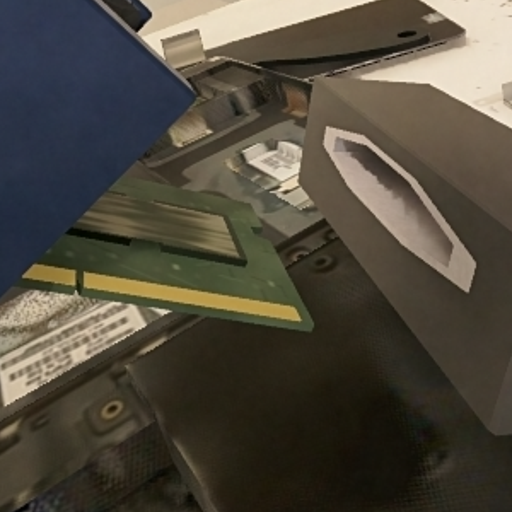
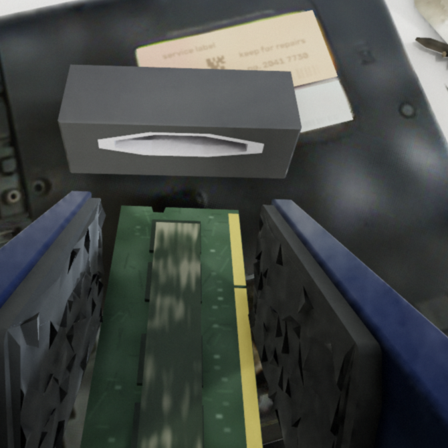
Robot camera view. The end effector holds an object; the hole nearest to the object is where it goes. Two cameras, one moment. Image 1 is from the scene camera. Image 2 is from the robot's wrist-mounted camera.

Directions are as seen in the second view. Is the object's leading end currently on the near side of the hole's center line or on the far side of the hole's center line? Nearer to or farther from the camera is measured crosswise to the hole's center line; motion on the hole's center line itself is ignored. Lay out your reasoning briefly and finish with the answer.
The second view: leading end at [179, 209], hole at [181, 144]
The first view: leading end at [275, 257], hole at [382, 187]
Let g be the gap along the axis, d the offset away from the second view's camera, and s the offset to the right in the second view
s ≈ -0.1 mm
In the second view it looks 15.8 mm out along the axis: 0.73 g + 0.69 d = 15.8
In the first view it looks 8.8 mm across the axis (down is positive): 0.92 d + 0.39 s = 8.8
Solving: g = 12.6 mm, d = 9.6 mm
So: far side
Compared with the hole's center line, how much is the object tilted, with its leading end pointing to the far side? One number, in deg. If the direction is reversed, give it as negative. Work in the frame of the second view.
12
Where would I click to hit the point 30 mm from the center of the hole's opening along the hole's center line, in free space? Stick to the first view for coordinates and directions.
[140, 185]
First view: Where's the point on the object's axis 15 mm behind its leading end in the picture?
[159, 235]
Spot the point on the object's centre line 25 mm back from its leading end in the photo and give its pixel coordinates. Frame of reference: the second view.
[177, 289]
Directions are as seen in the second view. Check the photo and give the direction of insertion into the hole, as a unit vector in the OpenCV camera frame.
[0.01, -0.81, 0.59]
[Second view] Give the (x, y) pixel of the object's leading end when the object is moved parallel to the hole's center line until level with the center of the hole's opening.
[180, 170]
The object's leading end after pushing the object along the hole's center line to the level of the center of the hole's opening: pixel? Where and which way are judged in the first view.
[368, 255]
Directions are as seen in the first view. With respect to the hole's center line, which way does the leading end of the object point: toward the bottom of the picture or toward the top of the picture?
down
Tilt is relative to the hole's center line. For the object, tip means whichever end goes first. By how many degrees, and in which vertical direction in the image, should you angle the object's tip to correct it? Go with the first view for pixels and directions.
11° up
